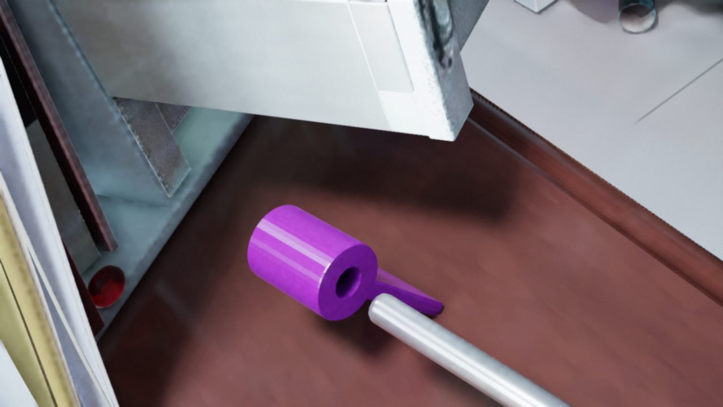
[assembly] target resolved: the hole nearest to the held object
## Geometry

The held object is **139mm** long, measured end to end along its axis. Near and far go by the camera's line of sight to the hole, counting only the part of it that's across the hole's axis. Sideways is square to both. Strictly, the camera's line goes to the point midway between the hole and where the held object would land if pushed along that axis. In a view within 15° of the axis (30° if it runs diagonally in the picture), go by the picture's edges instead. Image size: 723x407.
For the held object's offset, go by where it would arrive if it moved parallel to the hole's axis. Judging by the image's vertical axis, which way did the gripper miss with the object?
Down

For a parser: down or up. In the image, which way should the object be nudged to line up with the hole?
up

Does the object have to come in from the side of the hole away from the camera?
No

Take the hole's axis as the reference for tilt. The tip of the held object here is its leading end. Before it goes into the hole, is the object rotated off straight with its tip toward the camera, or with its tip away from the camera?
It's rotated with its tip toward the camera.

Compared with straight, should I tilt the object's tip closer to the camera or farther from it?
Farther from the camera.
